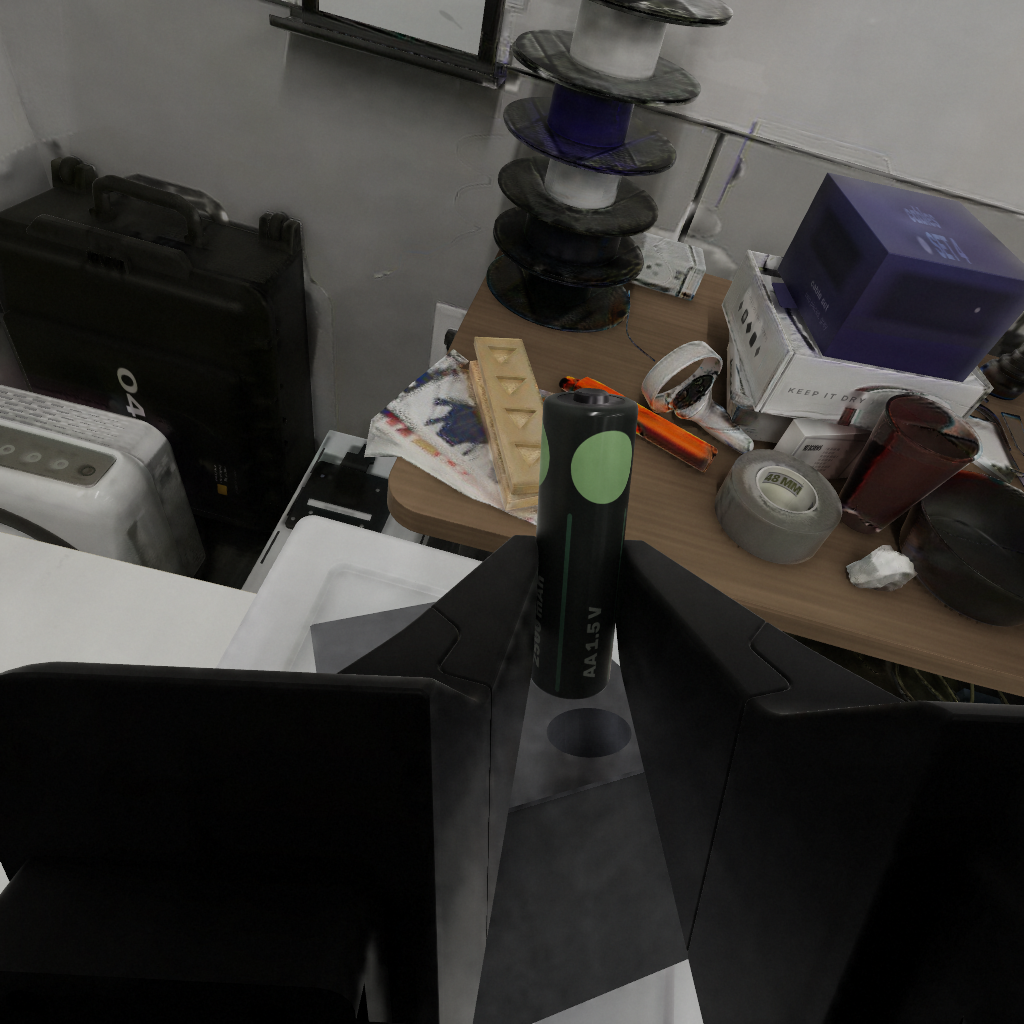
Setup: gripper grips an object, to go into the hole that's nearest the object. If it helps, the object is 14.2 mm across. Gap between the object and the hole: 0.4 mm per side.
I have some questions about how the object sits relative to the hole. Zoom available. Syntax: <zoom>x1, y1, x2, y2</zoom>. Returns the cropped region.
<zoom>320, 350, 860, 890</zoom>
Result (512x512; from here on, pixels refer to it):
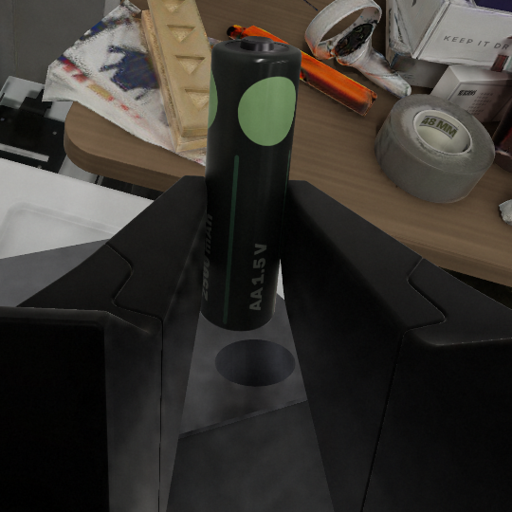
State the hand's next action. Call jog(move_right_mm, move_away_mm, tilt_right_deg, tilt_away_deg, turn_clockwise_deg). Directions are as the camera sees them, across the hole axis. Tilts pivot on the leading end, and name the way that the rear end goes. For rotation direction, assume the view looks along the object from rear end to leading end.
jog(3.2, -1.8, -6, 6, 0)
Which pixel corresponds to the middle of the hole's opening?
(254, 361)
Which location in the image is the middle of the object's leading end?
(235, 309)
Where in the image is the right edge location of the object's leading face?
(274, 312)
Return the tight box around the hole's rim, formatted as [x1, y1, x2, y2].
[214, 339, 295, 386]
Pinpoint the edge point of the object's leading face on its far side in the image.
(236, 288)
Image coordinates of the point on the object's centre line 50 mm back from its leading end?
(256, 43)
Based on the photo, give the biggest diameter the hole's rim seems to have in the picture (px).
80 px
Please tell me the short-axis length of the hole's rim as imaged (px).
47 px
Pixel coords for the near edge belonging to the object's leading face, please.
(235, 334)
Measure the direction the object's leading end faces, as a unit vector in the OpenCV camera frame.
[-0.03, 0.93, 0.37]
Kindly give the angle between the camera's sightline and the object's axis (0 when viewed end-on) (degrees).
55 degrees
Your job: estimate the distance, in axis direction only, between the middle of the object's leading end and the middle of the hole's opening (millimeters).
9.8 mm
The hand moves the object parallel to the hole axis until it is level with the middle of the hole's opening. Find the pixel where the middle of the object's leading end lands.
(237, 355)
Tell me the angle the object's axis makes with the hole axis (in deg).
8 degrees
